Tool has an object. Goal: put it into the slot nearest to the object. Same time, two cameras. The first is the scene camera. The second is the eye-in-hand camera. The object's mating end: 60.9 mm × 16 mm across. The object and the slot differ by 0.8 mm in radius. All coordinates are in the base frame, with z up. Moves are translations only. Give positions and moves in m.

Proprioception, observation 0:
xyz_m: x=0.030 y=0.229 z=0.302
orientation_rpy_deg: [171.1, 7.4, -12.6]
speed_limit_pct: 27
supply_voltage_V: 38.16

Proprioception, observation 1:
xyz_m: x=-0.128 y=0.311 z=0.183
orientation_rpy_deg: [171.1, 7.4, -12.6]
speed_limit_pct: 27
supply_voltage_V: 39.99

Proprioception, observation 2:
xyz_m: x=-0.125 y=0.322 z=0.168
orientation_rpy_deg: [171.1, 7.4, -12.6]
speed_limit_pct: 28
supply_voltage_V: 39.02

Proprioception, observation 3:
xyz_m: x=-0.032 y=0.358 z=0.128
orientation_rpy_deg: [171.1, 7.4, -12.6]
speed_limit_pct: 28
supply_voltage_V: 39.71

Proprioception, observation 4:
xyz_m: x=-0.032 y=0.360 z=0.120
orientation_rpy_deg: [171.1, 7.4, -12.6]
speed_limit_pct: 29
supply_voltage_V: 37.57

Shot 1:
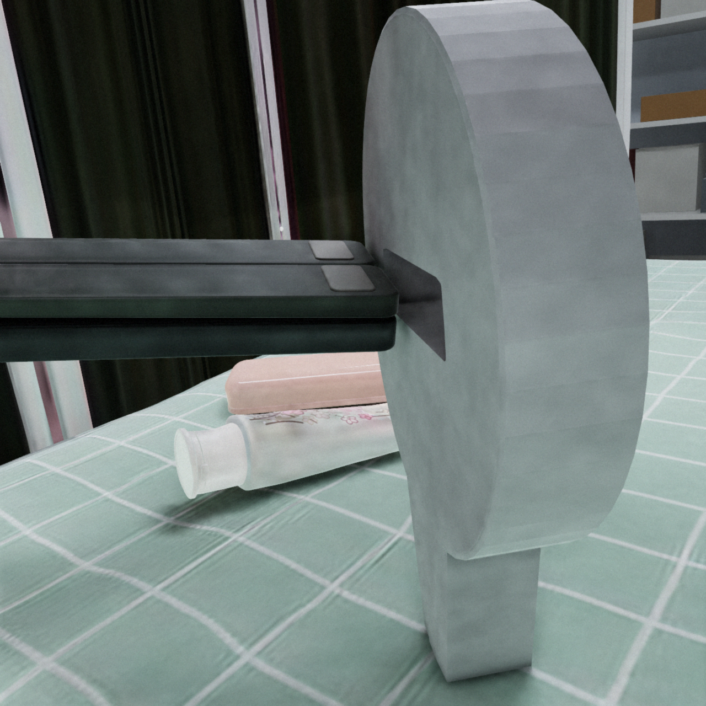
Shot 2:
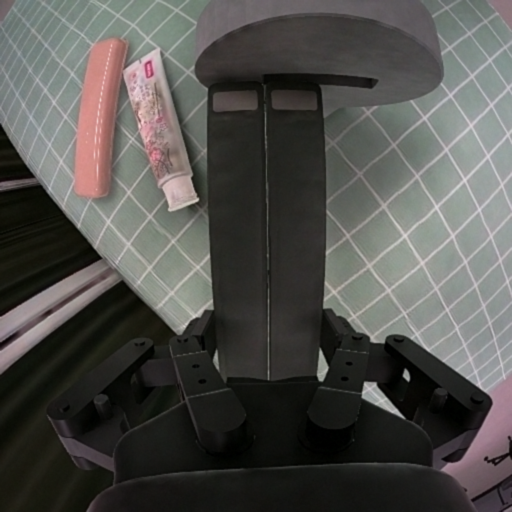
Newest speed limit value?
29%
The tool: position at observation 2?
x=-0.125 y=0.322 z=0.168
